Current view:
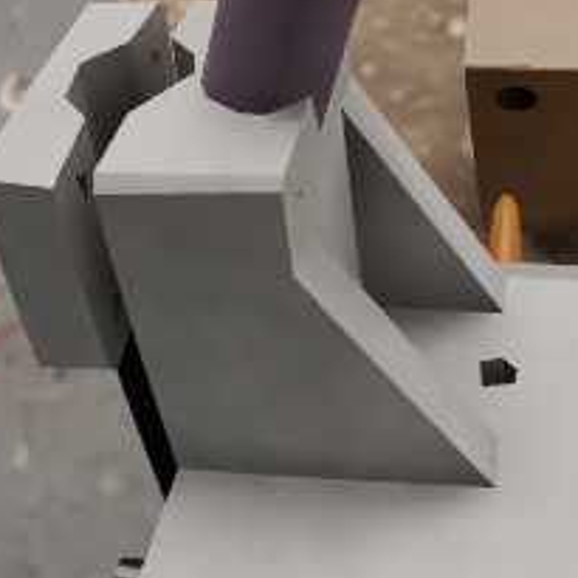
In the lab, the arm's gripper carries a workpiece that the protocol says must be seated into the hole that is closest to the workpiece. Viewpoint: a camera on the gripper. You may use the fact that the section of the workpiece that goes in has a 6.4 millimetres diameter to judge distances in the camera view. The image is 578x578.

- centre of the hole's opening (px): [516, 99]
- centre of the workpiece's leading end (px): [507, 198]
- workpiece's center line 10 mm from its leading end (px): [505, 242]
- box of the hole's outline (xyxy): [494, 87, 537, 111]
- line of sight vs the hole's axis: 56°
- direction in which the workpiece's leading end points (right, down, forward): [0.01, -0.89, 0.46]

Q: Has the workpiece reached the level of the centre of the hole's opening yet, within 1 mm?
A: no
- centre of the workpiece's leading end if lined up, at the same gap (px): [511, 193]
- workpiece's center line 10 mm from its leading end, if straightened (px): [504, 245]
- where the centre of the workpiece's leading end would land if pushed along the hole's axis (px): [512, 104]

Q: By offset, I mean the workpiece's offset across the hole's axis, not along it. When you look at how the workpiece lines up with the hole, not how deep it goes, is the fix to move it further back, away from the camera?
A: No

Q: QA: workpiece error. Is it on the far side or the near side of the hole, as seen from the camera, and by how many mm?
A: Far side, 2.1 mm
